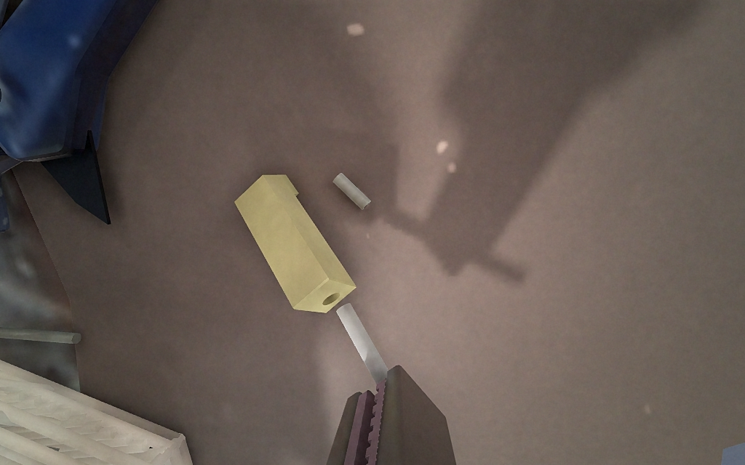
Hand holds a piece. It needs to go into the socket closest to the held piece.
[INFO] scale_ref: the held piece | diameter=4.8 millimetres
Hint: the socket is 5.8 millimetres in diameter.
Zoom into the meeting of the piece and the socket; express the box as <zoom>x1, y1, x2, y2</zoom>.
<zoom>290, 250, 420, 380</zoom>
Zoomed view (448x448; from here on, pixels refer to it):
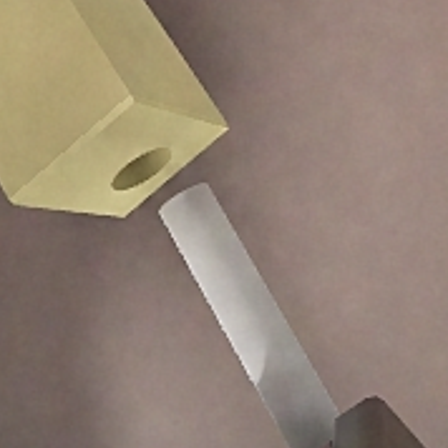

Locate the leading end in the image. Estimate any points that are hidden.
[183, 198]

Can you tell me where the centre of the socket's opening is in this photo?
[142, 169]

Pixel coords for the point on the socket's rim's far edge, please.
[148, 179]

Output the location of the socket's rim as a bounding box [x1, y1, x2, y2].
[111, 147, 172, 190]

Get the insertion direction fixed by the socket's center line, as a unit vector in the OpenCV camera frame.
[-0.55, -0.71, 0.44]

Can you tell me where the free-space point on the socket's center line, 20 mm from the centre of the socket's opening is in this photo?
[271, 376]

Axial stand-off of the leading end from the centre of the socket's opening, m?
0.0025 m

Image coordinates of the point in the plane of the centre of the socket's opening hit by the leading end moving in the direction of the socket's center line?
[168, 174]

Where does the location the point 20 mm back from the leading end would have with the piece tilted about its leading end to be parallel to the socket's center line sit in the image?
[312, 401]

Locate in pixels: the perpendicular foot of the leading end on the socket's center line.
[157, 193]

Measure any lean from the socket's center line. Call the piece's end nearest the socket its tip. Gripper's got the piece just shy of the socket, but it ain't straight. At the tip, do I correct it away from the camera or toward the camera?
Away

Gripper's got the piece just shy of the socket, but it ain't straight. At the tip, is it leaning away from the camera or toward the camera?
Toward

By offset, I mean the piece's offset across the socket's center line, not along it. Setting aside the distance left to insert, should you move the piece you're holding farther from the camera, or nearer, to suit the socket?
Nearer

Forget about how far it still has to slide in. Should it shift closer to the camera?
Yes

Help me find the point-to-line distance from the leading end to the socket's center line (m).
0.0049 m
